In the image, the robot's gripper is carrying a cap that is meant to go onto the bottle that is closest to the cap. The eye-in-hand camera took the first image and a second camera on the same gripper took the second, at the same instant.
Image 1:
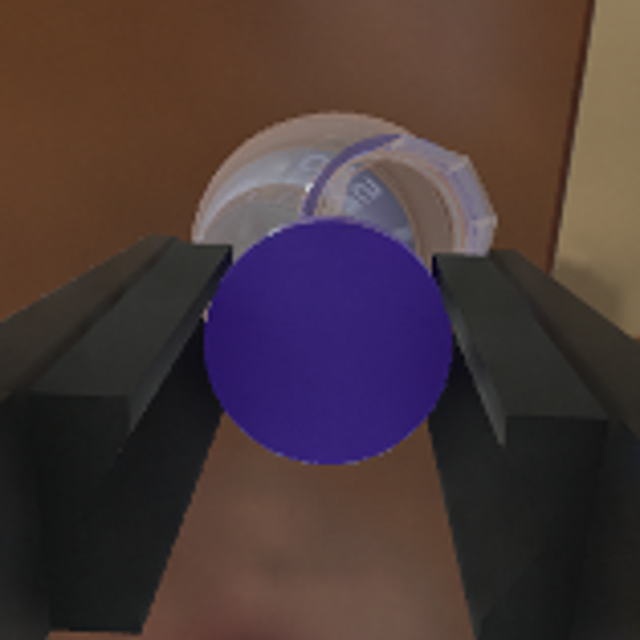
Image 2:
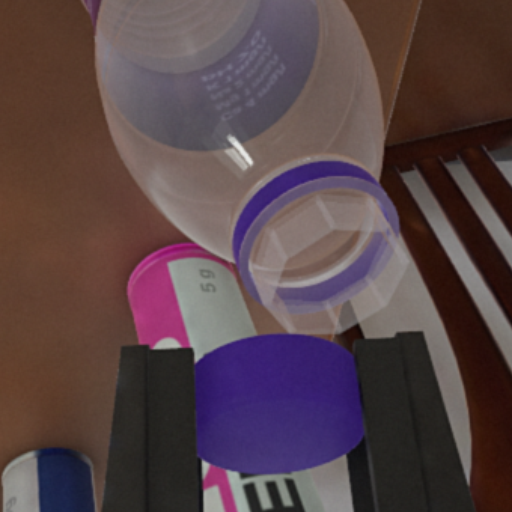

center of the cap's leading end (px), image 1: [329, 332]
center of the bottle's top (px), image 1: [413, 226]
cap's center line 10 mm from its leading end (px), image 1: [327, 345]
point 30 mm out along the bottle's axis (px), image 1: [491, 199]
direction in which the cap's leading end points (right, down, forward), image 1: [0.02, -0.18, 0.98]
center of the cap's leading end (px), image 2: [272, 383]
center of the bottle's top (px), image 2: [337, 283]
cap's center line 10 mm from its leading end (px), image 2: [277, 431]
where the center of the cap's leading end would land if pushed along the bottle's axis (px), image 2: [263, 359]
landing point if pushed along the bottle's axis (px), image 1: [321, 330]
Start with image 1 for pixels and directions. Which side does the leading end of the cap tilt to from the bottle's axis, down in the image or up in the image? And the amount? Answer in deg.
up, 8°
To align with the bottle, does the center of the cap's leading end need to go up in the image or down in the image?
up
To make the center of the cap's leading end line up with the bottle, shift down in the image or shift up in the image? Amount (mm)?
up, 15.8 mm
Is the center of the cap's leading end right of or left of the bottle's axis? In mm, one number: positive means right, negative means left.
-14.1
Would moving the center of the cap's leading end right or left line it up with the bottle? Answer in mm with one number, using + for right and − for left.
14.1
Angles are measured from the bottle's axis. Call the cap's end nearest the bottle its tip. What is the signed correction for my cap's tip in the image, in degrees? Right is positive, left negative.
-12°
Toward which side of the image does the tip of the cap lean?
Right
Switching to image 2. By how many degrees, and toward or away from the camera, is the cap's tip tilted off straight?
4 degrees, toward the camera.
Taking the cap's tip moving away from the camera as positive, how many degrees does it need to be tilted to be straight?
4°
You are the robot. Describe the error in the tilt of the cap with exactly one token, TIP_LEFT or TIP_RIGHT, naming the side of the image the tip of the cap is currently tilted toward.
TIP_RIGHT
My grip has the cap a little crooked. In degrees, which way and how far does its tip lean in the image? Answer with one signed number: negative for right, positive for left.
-14°
